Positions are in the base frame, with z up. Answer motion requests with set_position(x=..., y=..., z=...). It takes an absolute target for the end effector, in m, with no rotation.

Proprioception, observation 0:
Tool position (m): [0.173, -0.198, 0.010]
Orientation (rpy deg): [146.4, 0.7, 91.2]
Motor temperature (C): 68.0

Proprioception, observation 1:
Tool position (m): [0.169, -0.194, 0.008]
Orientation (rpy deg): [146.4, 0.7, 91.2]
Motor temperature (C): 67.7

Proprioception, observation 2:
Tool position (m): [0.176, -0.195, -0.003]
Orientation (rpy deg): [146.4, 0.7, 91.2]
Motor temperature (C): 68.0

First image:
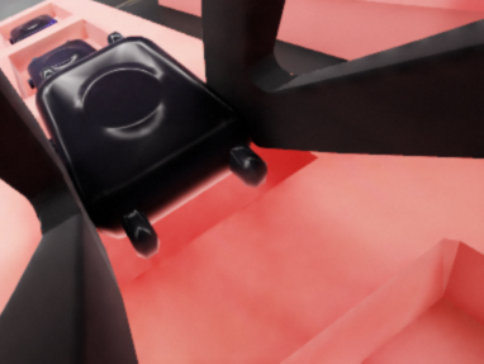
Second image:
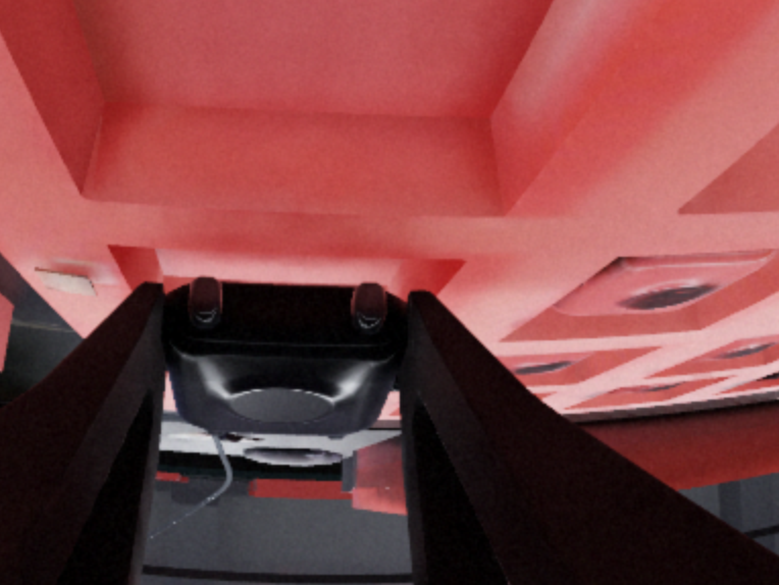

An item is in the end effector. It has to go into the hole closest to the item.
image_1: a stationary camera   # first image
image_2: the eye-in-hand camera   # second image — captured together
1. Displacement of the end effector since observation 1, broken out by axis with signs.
[0.007, -0.001, -0.011]
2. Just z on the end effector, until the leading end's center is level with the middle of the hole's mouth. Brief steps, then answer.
Now at [0.176, -0.195, -0.003]
Move by [0.000, 0.000, -0.008]
x: 0.176 + 0.000 = 0.176
y: -0.195 + 0.000 = -0.195
z: -0.003 - 0.008 = -0.011
Answer: set_position(x=0.176, y=-0.195, z=-0.011)
